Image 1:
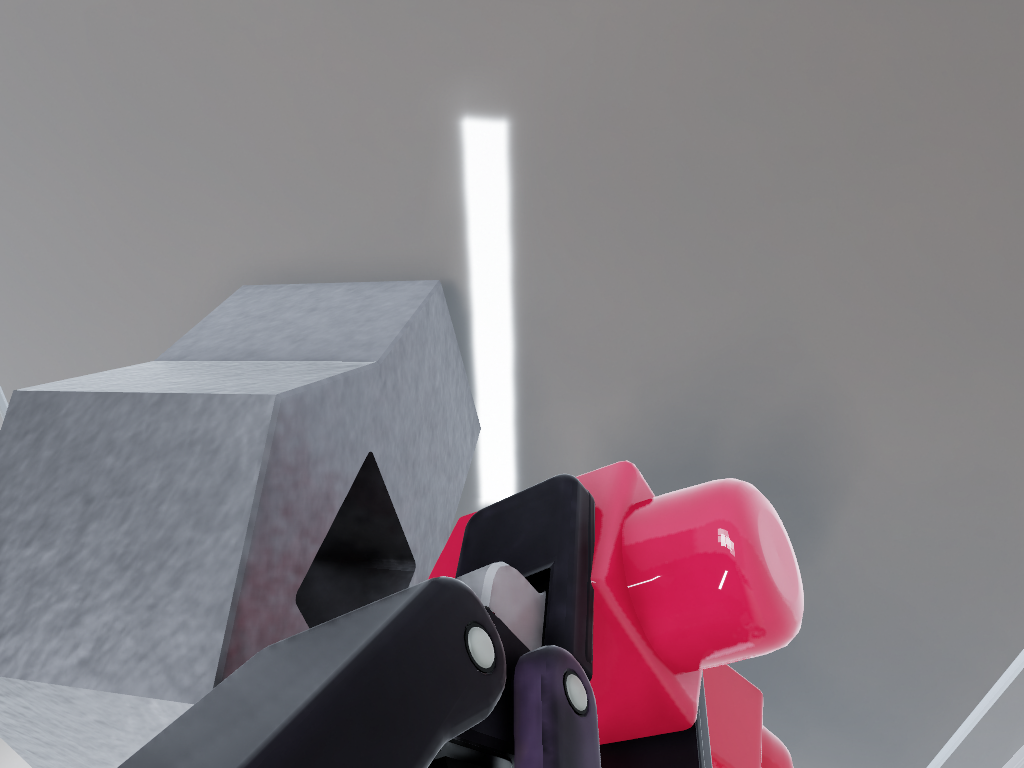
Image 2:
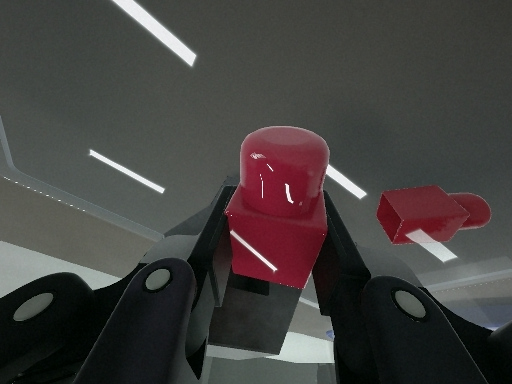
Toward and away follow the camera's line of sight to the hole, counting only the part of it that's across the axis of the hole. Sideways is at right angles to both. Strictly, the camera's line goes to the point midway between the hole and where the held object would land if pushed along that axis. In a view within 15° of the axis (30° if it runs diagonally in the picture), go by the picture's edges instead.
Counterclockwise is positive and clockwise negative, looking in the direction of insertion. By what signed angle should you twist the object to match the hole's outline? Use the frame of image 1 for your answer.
+10°
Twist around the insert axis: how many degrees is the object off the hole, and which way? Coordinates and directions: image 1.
10°, clockwise
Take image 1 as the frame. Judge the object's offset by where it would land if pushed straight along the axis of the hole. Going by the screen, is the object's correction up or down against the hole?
The correction is up on the screen.
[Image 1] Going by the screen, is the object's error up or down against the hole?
The error is down on the screen.
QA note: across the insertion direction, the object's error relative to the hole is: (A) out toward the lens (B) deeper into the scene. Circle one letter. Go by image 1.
B
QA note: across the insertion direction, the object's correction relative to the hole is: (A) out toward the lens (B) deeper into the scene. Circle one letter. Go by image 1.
A
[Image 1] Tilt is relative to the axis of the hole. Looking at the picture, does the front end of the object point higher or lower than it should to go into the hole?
lower
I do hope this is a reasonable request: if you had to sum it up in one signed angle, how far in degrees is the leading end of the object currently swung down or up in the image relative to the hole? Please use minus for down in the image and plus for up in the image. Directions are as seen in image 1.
-16°
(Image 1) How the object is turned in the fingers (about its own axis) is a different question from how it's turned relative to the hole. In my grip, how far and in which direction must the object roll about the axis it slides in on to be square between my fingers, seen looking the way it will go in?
8° counterclockwise
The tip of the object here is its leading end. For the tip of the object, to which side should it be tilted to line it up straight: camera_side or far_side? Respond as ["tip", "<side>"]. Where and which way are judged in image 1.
["tip", "camera_side"]
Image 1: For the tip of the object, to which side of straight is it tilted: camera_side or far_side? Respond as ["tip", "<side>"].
["tip", "far_side"]
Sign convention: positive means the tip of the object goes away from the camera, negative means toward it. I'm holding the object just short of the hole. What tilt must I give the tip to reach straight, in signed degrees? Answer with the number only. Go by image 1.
-19
